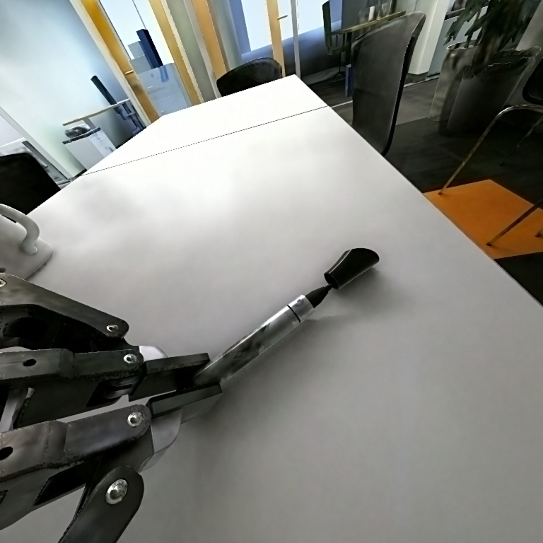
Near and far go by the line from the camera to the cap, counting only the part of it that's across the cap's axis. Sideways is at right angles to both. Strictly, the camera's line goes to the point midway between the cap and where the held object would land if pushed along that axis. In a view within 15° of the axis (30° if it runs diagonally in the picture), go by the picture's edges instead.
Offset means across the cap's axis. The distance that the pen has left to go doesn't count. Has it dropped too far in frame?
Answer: Yes
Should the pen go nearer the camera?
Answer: No
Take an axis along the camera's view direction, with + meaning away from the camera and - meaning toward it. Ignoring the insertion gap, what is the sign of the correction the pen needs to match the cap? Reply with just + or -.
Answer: +
